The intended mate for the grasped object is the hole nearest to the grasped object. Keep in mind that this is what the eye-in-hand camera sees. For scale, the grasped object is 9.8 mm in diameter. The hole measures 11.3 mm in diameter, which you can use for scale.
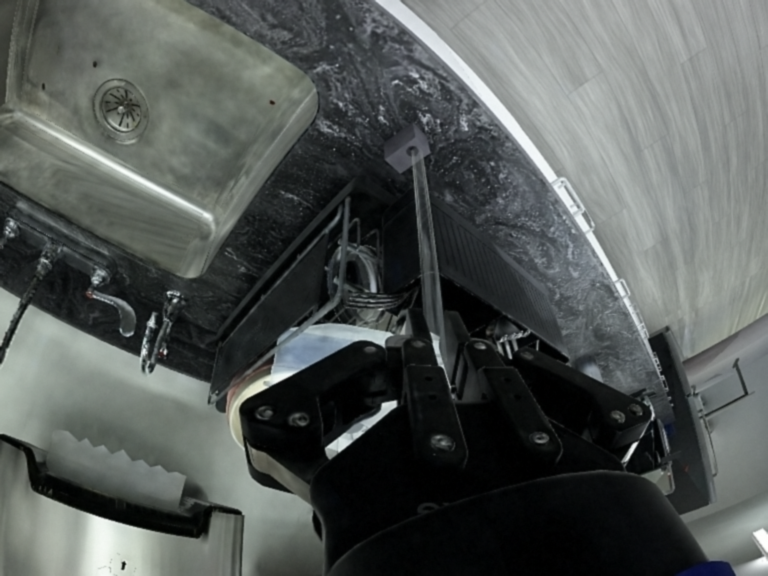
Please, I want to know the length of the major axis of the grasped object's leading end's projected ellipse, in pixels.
11
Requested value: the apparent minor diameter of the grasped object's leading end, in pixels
10
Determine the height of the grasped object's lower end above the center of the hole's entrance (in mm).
2.5
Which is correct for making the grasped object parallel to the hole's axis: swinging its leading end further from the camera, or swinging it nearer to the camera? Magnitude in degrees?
5 degrees nearer
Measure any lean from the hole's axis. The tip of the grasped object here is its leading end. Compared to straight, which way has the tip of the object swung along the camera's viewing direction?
Away from the camera
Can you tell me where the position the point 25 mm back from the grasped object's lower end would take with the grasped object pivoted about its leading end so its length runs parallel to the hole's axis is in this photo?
(419, 166)
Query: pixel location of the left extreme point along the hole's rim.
(406, 152)
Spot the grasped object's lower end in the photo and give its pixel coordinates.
(416, 152)
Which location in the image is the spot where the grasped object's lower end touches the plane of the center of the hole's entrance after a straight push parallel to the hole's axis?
(416, 150)
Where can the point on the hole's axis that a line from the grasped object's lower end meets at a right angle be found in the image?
(412, 152)
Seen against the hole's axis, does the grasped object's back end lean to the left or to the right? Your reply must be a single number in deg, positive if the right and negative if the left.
-1
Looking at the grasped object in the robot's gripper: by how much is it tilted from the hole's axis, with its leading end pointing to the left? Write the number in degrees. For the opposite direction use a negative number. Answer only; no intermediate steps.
-1
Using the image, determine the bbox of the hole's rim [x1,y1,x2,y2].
[406, 146, 418, 156]
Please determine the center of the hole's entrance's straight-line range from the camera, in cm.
32.1 cm
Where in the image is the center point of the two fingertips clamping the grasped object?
(432, 327)
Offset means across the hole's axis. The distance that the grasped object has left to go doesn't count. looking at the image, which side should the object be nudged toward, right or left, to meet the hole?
left
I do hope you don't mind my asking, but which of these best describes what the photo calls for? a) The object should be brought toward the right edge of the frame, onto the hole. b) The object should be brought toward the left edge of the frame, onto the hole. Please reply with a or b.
b
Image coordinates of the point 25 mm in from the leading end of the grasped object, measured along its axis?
(418, 164)
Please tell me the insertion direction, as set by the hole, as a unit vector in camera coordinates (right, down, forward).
[-0.01, -0.80, 0.60]
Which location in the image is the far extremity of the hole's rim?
(413, 156)
